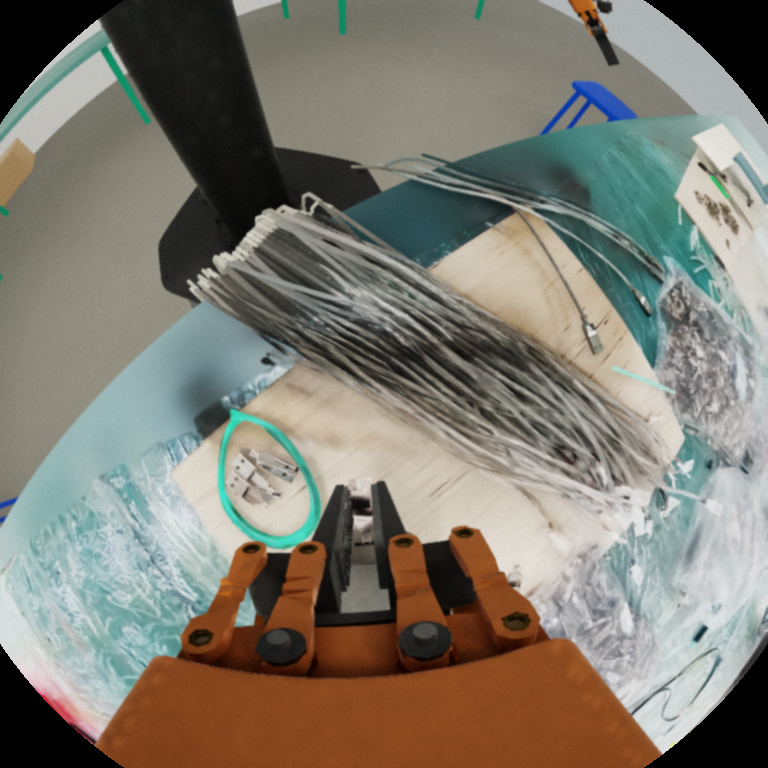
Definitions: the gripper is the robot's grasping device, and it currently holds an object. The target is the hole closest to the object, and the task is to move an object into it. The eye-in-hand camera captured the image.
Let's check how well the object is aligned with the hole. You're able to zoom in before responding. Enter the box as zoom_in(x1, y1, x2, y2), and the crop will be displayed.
zoom_in(300, 450, 400, 550)
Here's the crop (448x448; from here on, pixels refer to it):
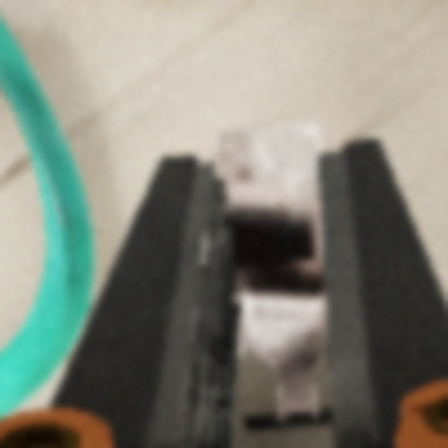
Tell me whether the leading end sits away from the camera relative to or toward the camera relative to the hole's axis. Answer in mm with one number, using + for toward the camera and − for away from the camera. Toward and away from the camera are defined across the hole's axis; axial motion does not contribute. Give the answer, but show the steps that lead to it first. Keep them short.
Leading end at (299, 415), hole at (296, 419)
Gap along the axis ≈ 1.9 mm
Pushed straight in, it lands at (301, 430)
Its miss has a component of 11.2 px toward the camera
Scale that way ≈ 2.82 px/mm
Offset = 11.2 / 2.82 = 4.0 mm
So: 4.0
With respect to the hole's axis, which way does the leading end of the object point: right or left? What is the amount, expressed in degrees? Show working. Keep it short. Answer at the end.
Leading end at (299, 415)
30 mm back along its center line: (271, 169)
If it were straight, that would be at (270, 173)
The difference has a component of 2.1 px right
At about 8.63 px/mm, that's 2.1 / 8.63 = 0.2 mm
Its rear end leans asin(0.2 / 30) = 0° that way
So: 0 deg
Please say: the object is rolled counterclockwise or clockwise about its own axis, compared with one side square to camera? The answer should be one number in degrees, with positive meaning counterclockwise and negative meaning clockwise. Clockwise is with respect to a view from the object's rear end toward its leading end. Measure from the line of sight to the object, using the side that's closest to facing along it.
-3
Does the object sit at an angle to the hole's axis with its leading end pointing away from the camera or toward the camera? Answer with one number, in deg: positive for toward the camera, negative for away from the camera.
7
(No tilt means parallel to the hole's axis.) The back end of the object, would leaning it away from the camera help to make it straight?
No
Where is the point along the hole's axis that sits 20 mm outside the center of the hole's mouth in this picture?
(276, 264)
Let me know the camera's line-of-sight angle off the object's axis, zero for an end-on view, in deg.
77
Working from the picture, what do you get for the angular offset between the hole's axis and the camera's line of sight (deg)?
70
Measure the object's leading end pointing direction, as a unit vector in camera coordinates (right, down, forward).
[0.11, 0.96, -0.26]
